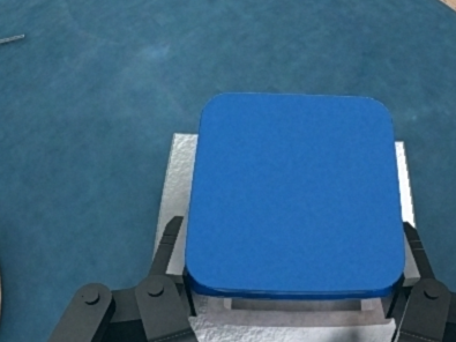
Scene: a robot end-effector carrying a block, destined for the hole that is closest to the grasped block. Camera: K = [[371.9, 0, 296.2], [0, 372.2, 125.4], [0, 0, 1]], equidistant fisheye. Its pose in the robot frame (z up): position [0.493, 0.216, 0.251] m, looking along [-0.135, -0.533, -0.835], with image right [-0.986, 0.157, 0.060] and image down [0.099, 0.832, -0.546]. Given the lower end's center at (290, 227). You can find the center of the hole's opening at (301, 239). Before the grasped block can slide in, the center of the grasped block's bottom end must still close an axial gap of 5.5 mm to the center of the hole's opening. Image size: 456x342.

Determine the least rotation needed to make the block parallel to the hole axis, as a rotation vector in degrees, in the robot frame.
[5, -1, 0]

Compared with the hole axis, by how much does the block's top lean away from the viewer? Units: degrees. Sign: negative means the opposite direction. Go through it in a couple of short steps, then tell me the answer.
Lower end at (290, 227)
50 mm back along its center line: (296, 192)
If it were straight, that would be at (297, 177)
The difference has a component of 14.2 px toward the viewer
At about 3.0 px/mm, that's 14.2 / 3.0 = 4.7 mm
Its top leans asin(4.7 / 50) = 5° that way, so its lower end points away from the viewer
Answer: -5

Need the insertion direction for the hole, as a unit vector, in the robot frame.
[0.00, 0.00, -1.00]

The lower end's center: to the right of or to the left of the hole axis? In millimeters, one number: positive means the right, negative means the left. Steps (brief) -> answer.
Lower end at (290, 227), hole at (301, 239)
Gap along the axis ≈ 5.5 mm
Pushed straight in, it lands at (289, 231)
Its miss has a component of 12.9 px to the left
Scale that way ≈ 2.28 px/mm
Offset = 12.9 / 2.28 = 5.7 mm
Answer: -5.7

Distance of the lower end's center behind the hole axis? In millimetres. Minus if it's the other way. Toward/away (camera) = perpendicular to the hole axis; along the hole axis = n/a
2.8

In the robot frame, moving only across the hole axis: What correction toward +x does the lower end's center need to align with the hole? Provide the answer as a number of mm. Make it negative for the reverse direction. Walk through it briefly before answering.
Move to the right ≈ 5.6 mm, along [-0.94, 0.34, 0.00]
Move away from the viewer ≈ -2.8 mm, along [-0.34, -0.94, 0.00]
x: 5.6 × -0.94 + -2.8 × -0.34 = -4.3 mm
Answer: -4.3

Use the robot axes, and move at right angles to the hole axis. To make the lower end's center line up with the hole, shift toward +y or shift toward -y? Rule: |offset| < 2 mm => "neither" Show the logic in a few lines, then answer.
Move to the right ≈ 5.6 mm, along [-0.94, 0.34, 0.00]
Move away from the viewer ≈ -2.8 mm, along [-0.34, -0.94, 0.00]
y: 5.6 × 0.34 + -2.8 × -0.94 = 4.5 mm
Answer: +y

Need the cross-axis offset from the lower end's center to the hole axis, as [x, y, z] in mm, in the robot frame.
[-4.4, 4.5, 0.0]
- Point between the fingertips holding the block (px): (291, 227)
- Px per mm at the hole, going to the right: 2.3
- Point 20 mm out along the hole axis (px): (304, 225)
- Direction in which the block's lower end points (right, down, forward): [-0.05, 0.47, 0.88]
